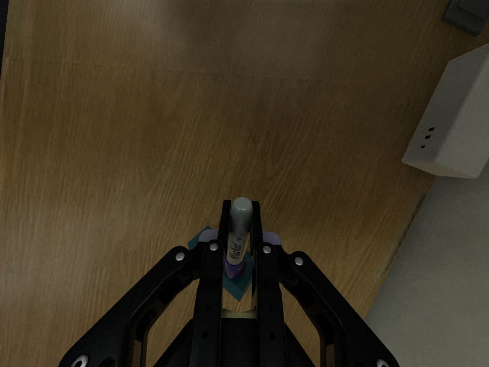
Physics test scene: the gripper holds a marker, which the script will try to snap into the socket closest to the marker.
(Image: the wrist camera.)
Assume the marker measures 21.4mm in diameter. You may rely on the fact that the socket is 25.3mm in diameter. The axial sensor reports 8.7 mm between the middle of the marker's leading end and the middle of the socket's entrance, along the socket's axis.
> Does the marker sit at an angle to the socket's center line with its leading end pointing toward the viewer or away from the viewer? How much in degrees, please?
1.9 degrees away
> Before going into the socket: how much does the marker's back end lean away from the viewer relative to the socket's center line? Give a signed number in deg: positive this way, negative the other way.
-1.9
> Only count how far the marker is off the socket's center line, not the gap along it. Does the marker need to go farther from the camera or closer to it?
Farther from the camera, by 13.5 mm.
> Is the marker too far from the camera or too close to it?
Too close to the camera, by 13.5 mm.
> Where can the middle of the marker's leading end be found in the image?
(232, 272)
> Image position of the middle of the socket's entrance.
(238, 265)
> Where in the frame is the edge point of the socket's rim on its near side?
(236, 275)
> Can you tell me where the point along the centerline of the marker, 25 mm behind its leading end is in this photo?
(233, 263)
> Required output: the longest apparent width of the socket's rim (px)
19
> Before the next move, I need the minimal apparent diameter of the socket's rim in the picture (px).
19
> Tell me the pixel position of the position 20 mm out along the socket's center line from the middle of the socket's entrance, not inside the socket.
(239, 258)
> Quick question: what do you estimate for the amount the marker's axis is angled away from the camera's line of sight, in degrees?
20.3
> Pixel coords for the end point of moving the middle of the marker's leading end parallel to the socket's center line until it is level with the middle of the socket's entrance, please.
(232, 275)
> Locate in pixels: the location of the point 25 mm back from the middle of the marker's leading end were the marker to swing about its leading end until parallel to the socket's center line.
(234, 263)
